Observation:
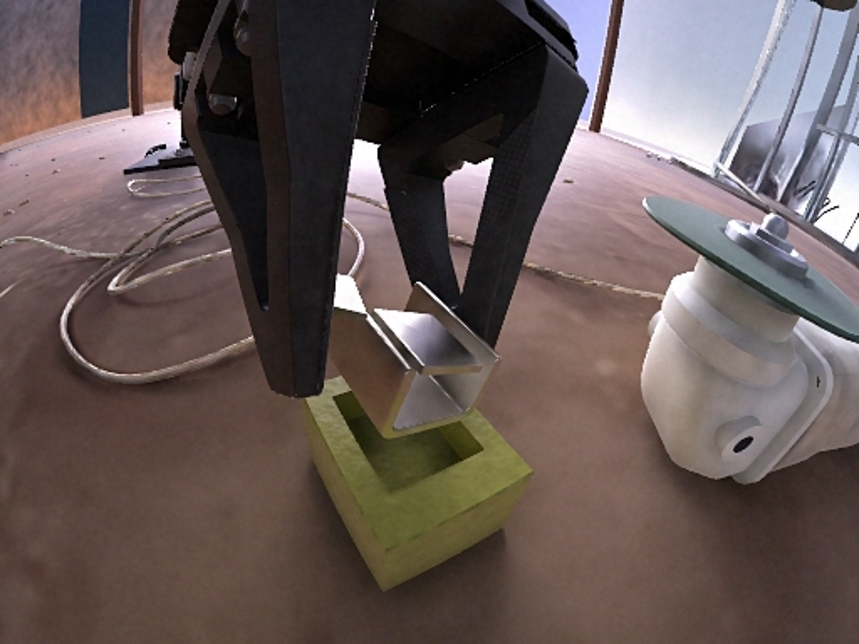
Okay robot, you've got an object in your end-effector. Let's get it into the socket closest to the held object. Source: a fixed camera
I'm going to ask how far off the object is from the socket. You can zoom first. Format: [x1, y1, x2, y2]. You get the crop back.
[240, 250, 570, 580]
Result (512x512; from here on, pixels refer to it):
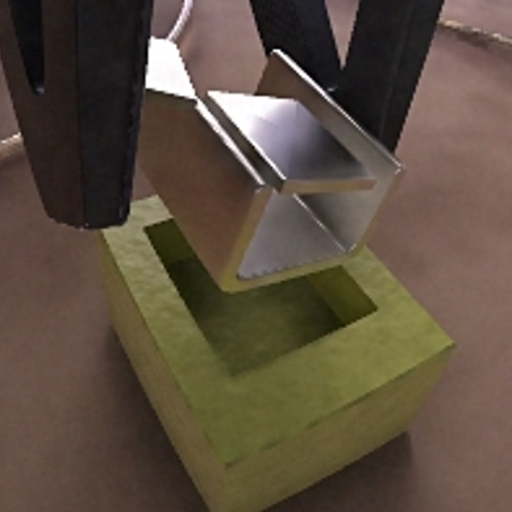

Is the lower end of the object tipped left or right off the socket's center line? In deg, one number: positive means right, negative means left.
-14

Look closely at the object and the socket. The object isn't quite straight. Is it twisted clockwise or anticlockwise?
anticlockwise

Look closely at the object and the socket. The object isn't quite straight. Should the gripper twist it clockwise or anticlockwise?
clockwise

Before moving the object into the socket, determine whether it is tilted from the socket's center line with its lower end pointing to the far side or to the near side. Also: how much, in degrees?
Near side, 7°

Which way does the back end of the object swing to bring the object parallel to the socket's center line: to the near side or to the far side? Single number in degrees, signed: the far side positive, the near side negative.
-7

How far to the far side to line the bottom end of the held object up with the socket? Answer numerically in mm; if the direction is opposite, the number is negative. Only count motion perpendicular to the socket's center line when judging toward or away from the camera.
-1

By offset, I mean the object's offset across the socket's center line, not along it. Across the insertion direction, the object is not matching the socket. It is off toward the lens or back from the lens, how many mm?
Back from the lens, 1 mm.

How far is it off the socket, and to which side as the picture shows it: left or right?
4 mm to the left

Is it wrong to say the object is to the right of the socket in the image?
Yes

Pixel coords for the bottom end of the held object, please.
(232, 203)

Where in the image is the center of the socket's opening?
(255, 269)

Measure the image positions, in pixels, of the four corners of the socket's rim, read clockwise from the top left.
(142, 227), (275, 185), (379, 309), (229, 378)

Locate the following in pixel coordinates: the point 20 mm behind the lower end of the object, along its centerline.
(278, 90)

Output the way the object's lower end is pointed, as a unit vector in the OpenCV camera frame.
[-0.35, 0.83, 0.43]

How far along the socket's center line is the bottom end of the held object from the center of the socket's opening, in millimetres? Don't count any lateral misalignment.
14 mm

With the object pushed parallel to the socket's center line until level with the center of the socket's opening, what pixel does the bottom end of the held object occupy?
(229, 262)

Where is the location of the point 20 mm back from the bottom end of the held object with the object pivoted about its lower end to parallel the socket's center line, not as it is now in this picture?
(240, 92)
